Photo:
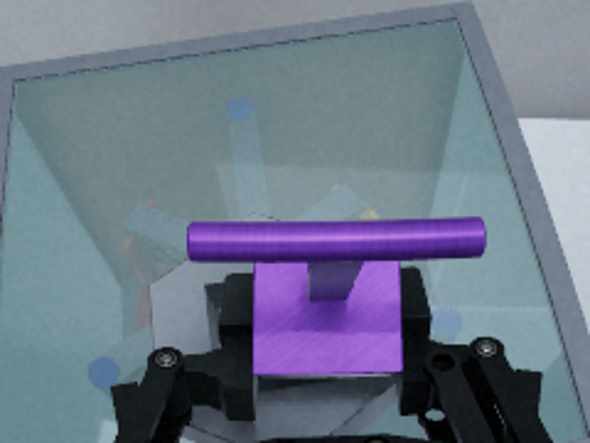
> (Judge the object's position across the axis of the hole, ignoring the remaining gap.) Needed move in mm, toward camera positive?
-2.1 mm
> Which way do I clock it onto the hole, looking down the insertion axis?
Counterclockwise
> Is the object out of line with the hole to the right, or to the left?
right
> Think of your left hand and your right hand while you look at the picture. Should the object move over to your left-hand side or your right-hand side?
It should move over to the left-hand side.
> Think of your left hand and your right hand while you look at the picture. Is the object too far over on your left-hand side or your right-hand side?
It's too far over on the right-hand side.
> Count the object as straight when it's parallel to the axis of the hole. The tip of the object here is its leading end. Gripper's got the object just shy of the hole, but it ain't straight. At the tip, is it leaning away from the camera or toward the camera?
Away
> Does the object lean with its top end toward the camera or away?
toward
